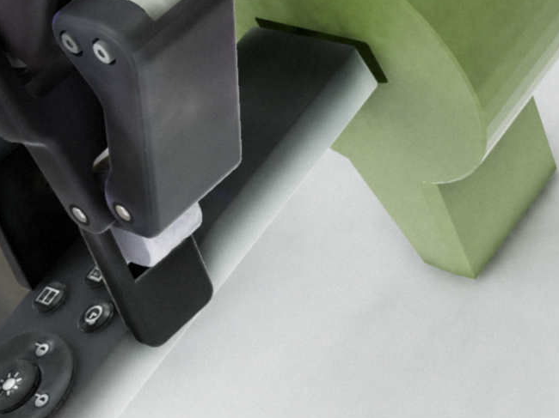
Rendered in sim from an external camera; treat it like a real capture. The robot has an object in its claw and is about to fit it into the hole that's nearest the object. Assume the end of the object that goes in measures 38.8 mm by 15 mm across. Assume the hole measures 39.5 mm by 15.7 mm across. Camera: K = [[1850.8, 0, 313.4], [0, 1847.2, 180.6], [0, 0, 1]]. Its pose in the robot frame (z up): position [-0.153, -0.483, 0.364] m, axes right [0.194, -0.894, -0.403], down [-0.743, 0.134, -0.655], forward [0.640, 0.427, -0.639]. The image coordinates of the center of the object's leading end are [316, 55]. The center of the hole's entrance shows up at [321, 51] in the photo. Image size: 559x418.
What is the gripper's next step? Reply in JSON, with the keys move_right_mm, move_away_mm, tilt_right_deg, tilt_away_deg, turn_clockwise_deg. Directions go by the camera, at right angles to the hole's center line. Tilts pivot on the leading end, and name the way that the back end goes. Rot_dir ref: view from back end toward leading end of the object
{"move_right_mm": 0.4, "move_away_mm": 0.2, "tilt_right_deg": -1, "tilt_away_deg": -1, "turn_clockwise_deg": 3}
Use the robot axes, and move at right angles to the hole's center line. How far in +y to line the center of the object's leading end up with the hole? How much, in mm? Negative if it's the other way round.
-0.1
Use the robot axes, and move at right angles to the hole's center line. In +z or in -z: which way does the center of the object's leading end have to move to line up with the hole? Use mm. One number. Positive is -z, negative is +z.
0.5
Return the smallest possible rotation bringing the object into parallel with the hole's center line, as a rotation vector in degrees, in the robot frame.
[1, 1, 0]
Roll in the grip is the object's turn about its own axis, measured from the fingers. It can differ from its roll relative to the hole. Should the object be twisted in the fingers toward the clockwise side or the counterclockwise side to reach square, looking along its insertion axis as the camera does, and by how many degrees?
the clockwise side, 5 degrees
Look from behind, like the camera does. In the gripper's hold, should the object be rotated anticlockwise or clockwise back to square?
It should be rotated clockwise by 5 degrees.
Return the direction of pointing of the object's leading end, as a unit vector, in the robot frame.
[0.89, -0.46, 0.02]
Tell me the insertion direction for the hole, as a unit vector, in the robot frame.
[0.89, -0.45, 0.00]
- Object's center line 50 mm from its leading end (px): [196, 203]
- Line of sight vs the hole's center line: 65 degrees
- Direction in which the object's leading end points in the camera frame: [0.58, -0.74, 0.36]
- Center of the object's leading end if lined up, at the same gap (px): [317, 56]
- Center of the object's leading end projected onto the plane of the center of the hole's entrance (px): [320, 50]
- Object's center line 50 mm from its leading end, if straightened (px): [195, 200]
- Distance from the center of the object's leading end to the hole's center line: 0.5 mm
